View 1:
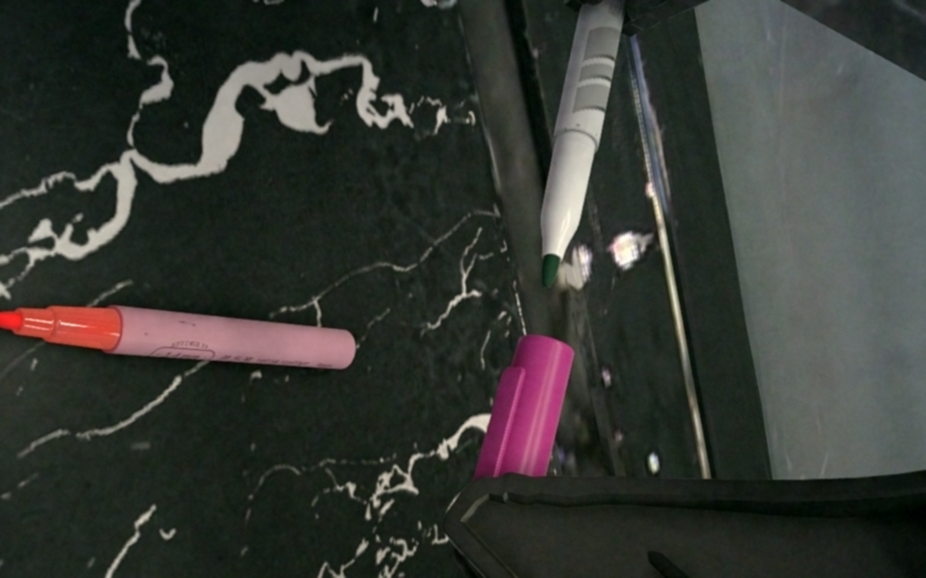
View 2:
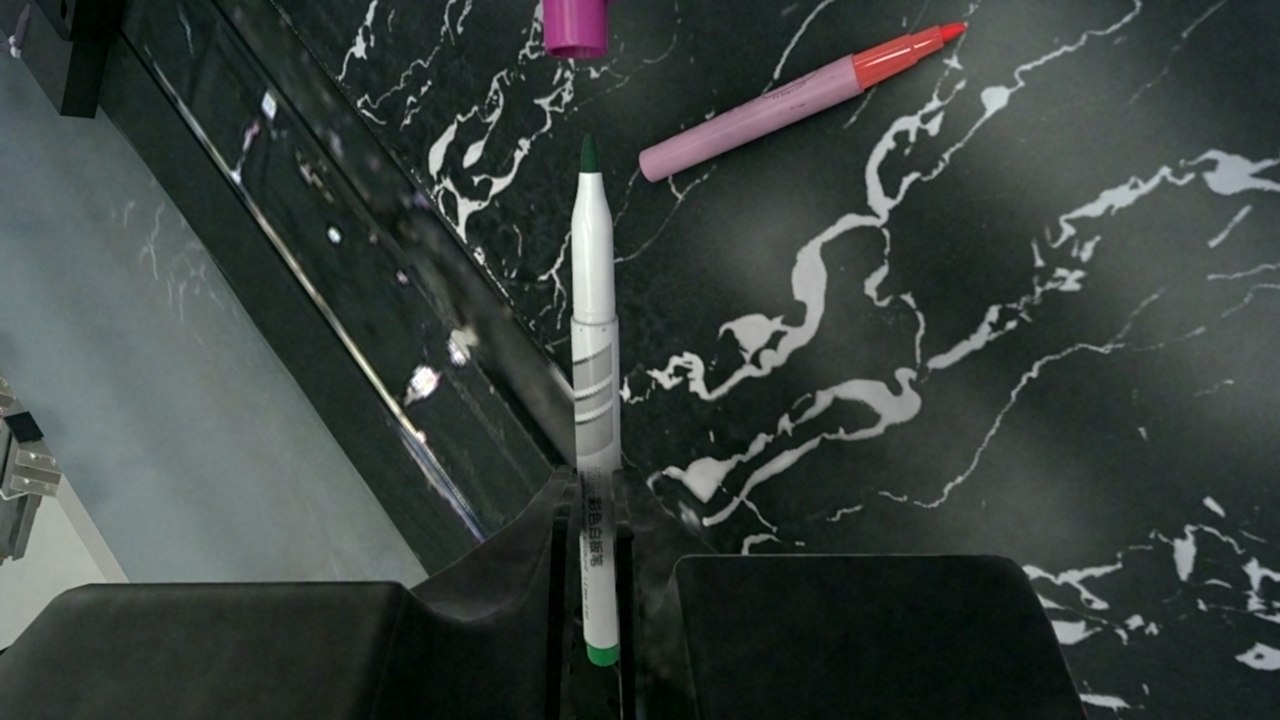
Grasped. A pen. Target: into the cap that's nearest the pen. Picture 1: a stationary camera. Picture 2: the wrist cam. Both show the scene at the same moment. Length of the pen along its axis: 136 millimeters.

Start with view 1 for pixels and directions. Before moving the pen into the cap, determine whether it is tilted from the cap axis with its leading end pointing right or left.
right

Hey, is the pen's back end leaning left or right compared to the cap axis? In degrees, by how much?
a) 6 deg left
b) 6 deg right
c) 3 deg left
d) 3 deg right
c

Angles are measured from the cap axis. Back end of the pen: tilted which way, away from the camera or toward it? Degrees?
Away from the camera, 8°

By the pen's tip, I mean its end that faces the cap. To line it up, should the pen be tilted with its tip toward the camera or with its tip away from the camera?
Tilt it 8° with its tip away from the camera.

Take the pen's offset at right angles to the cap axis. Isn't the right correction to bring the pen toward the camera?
Yes

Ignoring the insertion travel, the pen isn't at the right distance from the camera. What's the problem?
It's too far from the camera.
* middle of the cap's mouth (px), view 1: (546, 346)
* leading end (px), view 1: (545, 287)
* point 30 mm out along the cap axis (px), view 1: (581, 208)
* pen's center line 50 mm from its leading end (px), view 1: (585, 94)
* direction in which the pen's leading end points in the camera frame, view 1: [-0.21, 0.85, -0.48]
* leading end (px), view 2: (589, 133)
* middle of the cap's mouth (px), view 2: (576, 52)
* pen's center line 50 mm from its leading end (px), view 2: (596, 376)
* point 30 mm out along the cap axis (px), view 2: (582, 229)
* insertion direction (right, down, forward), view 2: [-0.01, -0.96, -0.27]
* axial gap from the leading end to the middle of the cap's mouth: 12.9 mm
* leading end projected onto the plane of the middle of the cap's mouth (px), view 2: (587, 57)
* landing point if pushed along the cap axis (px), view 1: (530, 347)

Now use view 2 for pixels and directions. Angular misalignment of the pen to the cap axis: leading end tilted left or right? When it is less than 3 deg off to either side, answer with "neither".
neither
